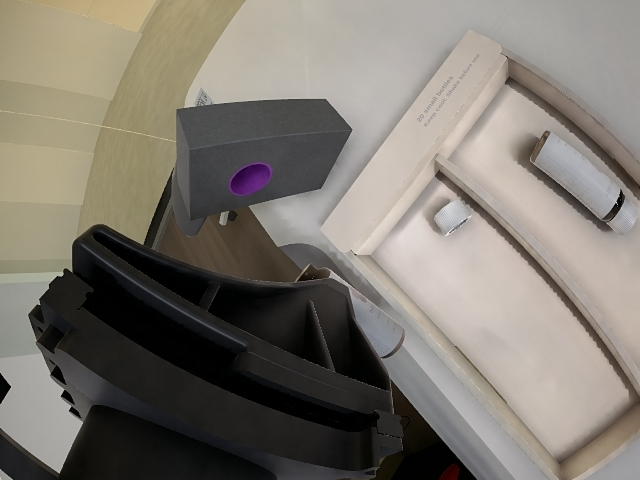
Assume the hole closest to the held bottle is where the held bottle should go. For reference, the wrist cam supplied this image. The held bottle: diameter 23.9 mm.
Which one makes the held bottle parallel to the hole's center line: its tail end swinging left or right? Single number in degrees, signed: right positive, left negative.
-23

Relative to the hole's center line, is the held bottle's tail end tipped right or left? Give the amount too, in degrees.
Right, 23 degrees

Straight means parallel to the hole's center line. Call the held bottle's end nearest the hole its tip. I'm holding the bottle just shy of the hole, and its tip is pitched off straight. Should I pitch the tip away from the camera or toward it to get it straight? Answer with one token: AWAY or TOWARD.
AWAY

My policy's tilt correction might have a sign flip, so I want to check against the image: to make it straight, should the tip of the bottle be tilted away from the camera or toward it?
The tip should be tilted away from the camera.
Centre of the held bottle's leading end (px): (301, 274)
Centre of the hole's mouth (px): (250, 179)
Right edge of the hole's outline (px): (269, 169)
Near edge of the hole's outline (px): (244, 167)
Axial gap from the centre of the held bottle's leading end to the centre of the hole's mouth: 72 mm
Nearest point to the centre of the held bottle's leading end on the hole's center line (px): (301, 274)
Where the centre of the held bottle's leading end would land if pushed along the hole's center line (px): (250, 179)
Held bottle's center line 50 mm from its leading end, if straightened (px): (347, 355)
